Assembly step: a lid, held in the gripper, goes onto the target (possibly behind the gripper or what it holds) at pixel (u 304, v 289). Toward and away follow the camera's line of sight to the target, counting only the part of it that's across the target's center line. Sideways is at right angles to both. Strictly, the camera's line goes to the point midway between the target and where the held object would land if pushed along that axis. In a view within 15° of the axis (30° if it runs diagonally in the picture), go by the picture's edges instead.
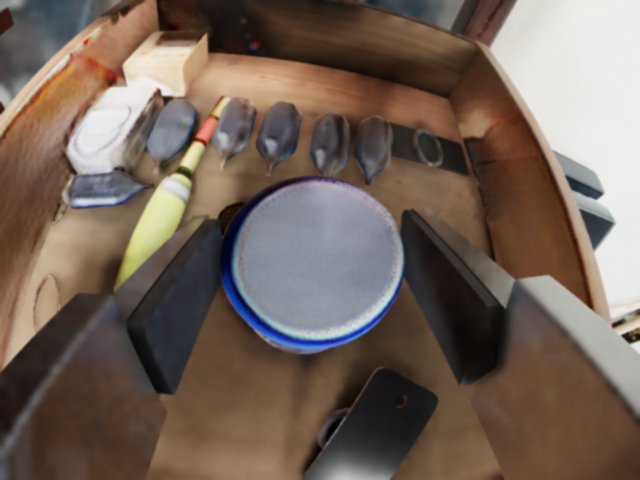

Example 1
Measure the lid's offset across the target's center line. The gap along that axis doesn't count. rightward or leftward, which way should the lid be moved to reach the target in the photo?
rightward
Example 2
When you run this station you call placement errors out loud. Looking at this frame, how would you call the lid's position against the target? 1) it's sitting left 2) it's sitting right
1
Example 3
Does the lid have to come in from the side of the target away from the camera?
No
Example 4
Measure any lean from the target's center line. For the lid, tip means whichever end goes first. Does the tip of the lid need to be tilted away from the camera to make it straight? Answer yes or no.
no
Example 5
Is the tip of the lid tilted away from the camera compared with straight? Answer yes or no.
yes
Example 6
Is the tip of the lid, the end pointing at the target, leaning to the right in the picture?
Yes
